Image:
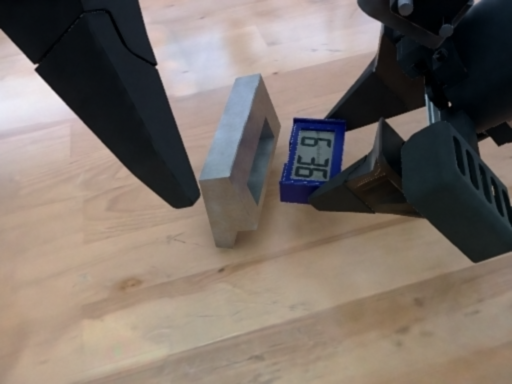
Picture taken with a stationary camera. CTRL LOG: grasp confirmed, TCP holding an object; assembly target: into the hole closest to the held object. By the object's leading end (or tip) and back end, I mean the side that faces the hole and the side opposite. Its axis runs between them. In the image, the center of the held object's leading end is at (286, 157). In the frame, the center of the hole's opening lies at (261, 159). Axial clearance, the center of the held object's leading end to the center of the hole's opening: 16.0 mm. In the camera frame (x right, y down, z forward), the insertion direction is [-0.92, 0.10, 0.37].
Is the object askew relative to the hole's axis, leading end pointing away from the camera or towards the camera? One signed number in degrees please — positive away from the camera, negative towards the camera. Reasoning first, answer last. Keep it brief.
If it were straight, the object would be seen about 72° from end-on
It's seen about 83° from end-on
Its back end leans 83 - 72 = 11° away from the camera, so its leading end points towards the camera
Answer: -11
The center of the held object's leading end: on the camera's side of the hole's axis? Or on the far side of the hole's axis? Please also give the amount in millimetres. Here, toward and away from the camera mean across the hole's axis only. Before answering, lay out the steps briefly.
Leading end at (286, 157), hole at (261, 159)
Gap along the axis ≈ 16.0 mm
Pushed straight in, it lands at (262, 160)
Its miss has a component of 0.8 px away from the camera
Scale that way ≈ 0.55 px/mm
Offset = 0.8 / 0.55 = 1.5 mm
Answer: Far side, 1.5 mm
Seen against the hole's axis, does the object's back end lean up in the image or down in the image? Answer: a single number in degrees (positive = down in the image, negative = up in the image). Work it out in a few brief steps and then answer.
Leading end at (286, 157)
30 mm back along its center line: (335, 161)
If it were straight, that would be at (334, 151)
The difference has a component of 9.7 px down in the image
At about 1.65 px/mm, that's 9.7 / 1.65 = 5.9 mm
Its back end leans asin(5.9 / 30) = 11° that way, so its leading end points up in the image
Answer: 11
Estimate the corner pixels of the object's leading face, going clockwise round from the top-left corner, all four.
(293, 116), (293, 136), (279, 202), (278, 182)
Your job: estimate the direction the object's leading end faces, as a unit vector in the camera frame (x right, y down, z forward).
[-0.98, -0.08, 0.18]
